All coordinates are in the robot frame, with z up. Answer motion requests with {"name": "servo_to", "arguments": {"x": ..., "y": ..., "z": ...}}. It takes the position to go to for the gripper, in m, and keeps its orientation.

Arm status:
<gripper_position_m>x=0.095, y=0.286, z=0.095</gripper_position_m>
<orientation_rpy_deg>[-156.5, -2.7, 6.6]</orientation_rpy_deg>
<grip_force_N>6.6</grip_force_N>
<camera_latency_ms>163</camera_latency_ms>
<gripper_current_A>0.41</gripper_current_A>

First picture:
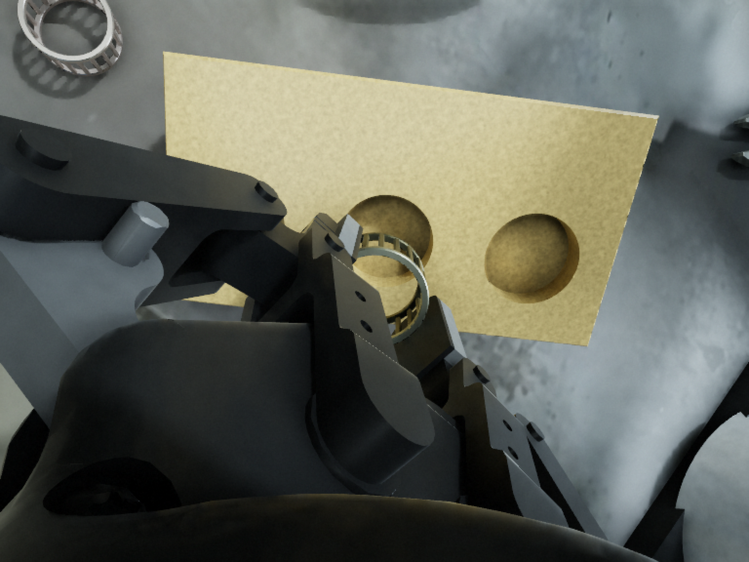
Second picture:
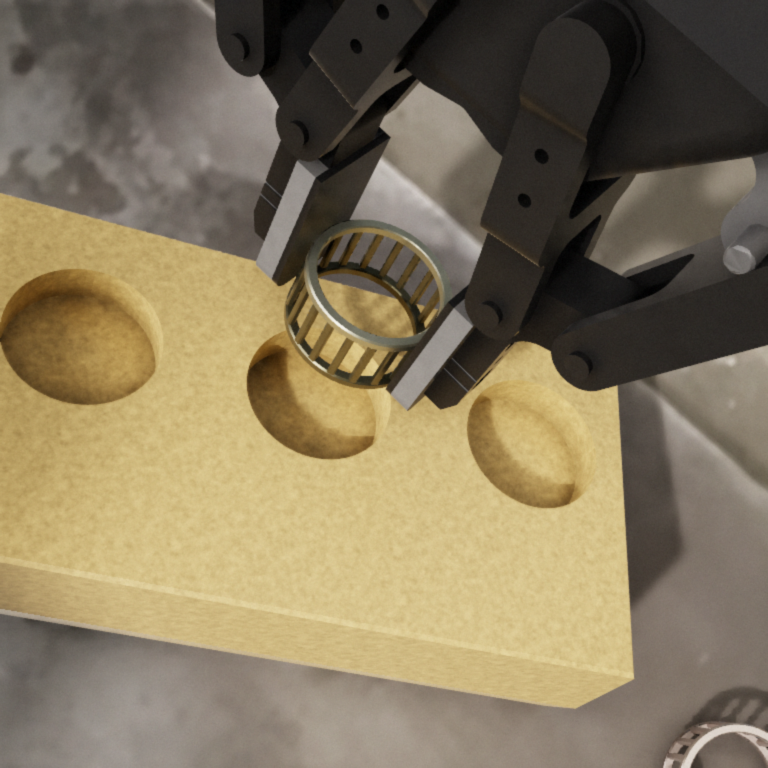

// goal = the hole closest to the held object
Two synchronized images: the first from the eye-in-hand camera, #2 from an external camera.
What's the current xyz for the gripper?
x=0.095, y=0.286, z=0.095
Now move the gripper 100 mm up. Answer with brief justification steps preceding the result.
Now at x=0.095, y=0.286, z=0.095
Move by x=0.000, y=0.000, z=0.100
x: 0.095 + 0.000 = 0.095
y: 0.286 + 0.000 = 0.286
z: 0.095 + 0.100 = 0.195
=> {"name": "servo_to", "arguments": {"x": 0.095, "y": 0.286, "z": 0.195}}
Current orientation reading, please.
[-156.5, -2.7, 6.6]
